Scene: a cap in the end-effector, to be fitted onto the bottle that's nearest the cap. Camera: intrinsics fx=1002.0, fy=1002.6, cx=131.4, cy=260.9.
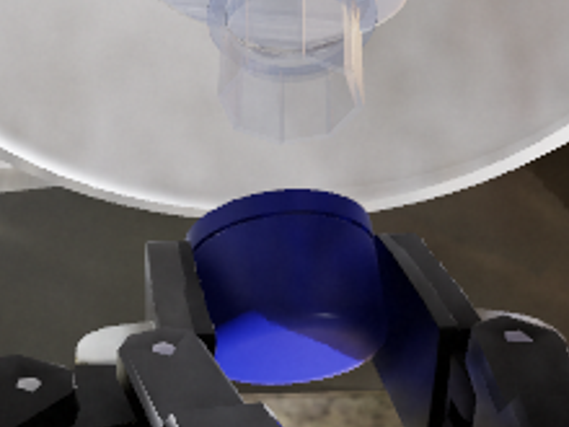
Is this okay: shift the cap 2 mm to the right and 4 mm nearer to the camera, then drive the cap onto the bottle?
Not yet. Tilt the cap's back end 7° to the left and 4° nearer to the camera, pivoting on its leading end. Then make that move, and slide it straight on.
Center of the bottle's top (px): [290, 102]
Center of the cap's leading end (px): [277, 237]
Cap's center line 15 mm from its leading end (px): [287, 317]
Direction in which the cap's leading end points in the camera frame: [-0.05, -0.89, 0.46]
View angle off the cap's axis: 62°
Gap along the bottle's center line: 26 mm
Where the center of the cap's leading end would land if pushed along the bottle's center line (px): [278, 117]
